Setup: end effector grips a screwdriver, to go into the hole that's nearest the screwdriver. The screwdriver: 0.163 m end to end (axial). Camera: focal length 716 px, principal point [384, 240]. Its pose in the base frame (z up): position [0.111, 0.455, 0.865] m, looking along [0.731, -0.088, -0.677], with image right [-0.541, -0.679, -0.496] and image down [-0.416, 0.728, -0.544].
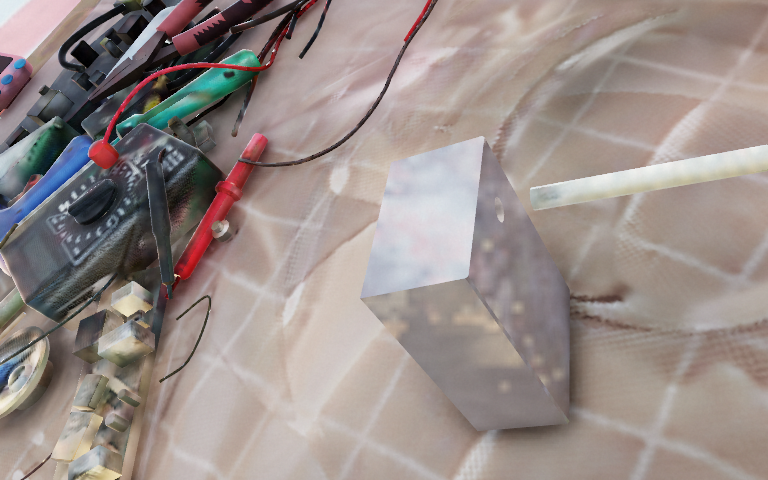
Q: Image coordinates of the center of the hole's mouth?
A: [499, 209]
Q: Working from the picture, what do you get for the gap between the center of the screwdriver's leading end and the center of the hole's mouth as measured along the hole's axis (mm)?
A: 10 mm
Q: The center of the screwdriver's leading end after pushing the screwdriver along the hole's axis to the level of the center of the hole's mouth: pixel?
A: [498, 207]
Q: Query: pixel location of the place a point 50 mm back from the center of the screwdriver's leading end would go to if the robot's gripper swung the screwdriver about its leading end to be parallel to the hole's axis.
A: [735, 151]
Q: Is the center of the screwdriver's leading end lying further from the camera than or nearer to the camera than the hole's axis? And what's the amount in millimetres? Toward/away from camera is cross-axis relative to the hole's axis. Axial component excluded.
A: 0 mm
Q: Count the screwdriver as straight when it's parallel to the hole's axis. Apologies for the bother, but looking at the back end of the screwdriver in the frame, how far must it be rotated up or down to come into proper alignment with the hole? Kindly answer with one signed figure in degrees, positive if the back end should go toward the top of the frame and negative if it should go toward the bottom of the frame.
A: +2°
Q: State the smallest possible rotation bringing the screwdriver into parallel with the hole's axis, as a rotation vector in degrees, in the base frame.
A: [-4, 4, -2]
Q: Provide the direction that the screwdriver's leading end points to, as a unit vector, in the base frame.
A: [0.70, 0.71, 0.09]
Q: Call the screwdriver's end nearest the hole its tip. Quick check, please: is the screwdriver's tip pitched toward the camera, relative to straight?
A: Yes
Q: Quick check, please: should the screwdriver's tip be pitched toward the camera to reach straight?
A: No
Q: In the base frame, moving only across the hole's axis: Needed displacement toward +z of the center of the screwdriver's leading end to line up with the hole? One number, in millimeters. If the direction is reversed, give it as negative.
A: 0
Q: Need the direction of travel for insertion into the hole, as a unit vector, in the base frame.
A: [0.72, 0.69, 0.00]
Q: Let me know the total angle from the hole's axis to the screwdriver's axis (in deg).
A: 6°
